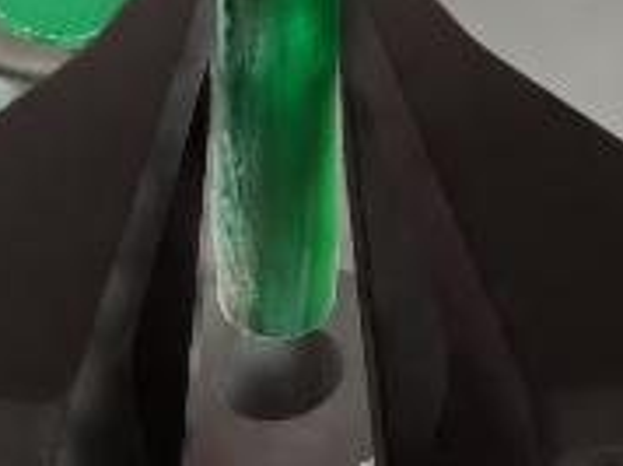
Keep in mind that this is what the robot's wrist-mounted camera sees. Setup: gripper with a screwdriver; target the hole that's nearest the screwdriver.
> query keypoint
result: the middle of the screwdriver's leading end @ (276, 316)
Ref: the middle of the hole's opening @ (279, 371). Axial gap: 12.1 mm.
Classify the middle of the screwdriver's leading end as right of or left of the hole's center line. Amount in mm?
right, 2.3 mm
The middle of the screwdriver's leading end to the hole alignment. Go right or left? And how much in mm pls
left, 2.3 mm
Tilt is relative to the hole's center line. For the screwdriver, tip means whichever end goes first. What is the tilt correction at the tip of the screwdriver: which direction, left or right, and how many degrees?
Right, 13°
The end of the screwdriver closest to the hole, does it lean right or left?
It leans left.
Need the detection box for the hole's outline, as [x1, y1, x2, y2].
[215, 324, 344, 421]
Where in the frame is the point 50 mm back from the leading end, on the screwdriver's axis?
(278, 14)
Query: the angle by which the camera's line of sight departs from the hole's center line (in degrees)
40°
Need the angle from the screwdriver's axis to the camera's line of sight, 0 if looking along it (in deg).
42°
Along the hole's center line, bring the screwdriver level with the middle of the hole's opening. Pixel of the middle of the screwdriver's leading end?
(296, 368)
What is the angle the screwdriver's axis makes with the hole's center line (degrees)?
13°
